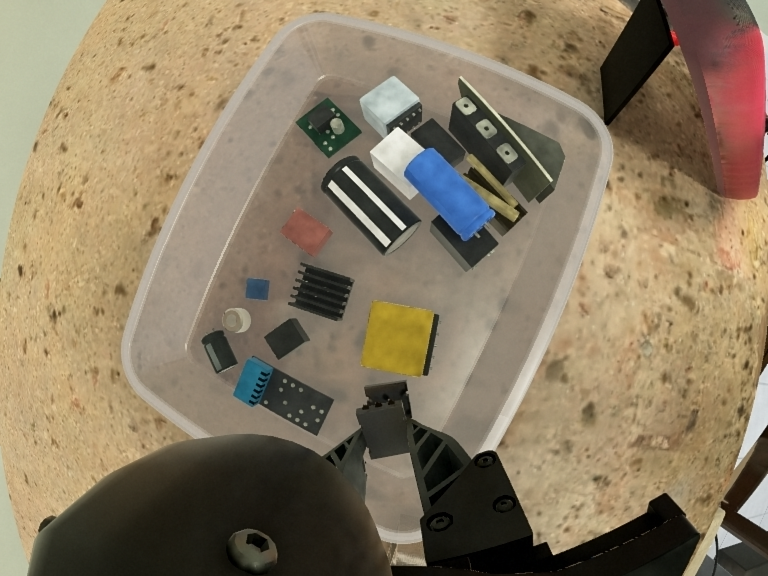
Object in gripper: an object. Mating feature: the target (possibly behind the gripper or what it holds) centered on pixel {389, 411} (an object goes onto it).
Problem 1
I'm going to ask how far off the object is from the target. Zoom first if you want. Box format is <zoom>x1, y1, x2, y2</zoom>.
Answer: <zoom>300, 340, 460, 500</zoom>
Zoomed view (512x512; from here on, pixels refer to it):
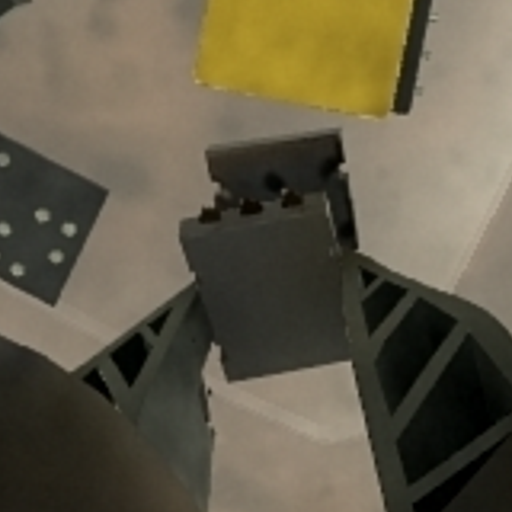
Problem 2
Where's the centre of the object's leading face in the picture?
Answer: (274, 280)
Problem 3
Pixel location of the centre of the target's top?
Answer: (286, 227)
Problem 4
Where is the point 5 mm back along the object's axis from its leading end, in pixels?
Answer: (274, 301)
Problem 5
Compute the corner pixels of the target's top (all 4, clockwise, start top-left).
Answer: (203, 151), (341, 131), (368, 301), (233, 318)
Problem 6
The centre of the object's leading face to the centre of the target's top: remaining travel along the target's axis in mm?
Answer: 8.6 mm
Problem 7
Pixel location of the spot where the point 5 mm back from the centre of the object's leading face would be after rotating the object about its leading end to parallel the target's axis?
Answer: (271, 292)
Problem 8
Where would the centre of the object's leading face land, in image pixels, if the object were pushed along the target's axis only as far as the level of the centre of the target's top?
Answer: (279, 262)
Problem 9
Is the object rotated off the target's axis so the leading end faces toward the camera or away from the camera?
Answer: toward
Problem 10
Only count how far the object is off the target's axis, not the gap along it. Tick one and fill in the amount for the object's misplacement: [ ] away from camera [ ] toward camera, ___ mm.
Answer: Away from camera, 5.3 mm
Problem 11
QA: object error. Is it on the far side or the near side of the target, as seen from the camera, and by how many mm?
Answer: Far side, 5.3 mm
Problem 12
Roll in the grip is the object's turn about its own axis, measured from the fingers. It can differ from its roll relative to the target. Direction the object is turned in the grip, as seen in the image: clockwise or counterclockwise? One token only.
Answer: clockwise
